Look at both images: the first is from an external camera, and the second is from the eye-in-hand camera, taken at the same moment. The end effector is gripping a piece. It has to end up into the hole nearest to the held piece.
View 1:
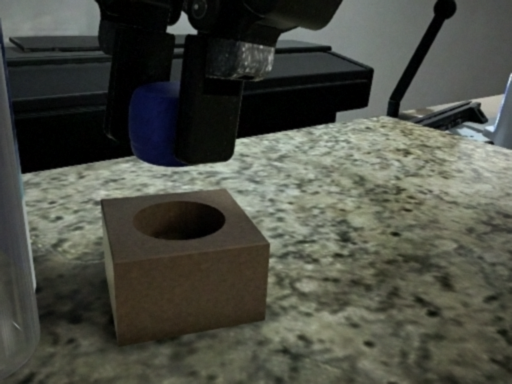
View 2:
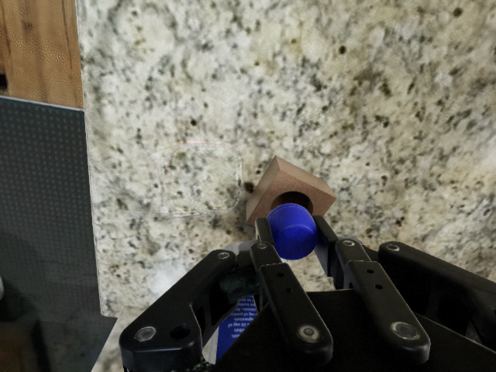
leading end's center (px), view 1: (176, 153)
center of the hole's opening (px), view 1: (179, 219)
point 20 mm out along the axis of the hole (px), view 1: (179, 165)
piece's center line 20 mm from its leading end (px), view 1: (175, 96)
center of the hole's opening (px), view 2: (291, 210)
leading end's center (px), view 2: (287, 221)
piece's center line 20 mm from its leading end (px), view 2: (293, 240)
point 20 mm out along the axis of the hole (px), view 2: (296, 225)
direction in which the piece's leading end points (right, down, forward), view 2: [-0.02, -0.43, 0.90]
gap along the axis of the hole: 2.16 cm
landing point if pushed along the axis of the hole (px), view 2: (283, 205)
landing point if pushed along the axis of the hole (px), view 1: (177, 210)

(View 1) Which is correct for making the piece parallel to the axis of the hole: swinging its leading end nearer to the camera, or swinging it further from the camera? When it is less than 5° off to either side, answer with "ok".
ok

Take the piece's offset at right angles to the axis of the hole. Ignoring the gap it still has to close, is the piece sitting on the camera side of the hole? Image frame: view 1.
No

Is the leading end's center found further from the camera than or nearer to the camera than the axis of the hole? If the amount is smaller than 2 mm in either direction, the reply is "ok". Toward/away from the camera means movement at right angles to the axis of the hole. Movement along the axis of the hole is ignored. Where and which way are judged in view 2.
nearer

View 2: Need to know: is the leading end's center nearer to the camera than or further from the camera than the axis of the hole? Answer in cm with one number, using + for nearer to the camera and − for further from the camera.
0.59
